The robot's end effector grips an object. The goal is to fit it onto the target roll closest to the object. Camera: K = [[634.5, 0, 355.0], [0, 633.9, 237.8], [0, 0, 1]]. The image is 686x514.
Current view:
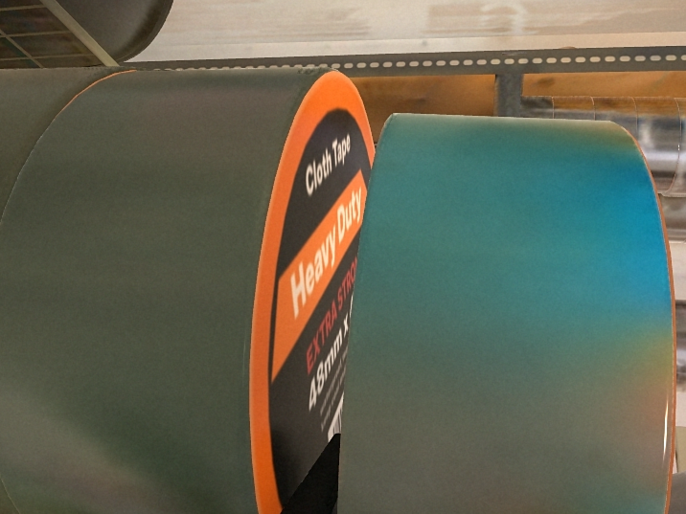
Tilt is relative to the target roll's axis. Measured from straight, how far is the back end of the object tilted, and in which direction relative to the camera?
5°, away from the camera
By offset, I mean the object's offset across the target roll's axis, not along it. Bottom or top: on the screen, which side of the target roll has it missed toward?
bottom
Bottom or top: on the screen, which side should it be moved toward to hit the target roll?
top
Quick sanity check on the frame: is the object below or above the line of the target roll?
Below
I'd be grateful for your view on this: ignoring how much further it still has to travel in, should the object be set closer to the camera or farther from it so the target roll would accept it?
closer
